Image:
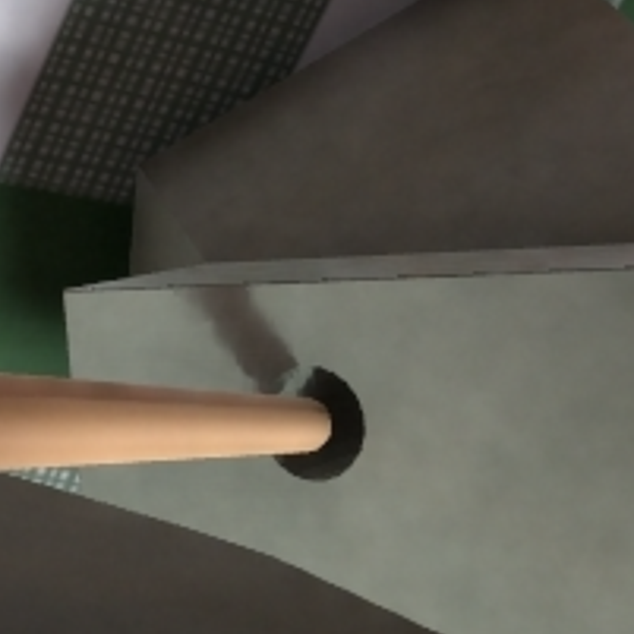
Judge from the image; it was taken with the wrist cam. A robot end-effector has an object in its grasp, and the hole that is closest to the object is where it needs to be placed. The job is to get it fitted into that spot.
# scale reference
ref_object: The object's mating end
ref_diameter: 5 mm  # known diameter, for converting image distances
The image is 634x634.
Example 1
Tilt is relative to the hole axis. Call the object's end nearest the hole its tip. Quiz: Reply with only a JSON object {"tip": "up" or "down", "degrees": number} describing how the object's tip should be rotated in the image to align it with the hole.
{"tip": "up", "degrees": 6}
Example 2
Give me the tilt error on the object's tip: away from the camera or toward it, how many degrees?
Away from the camera, 10°
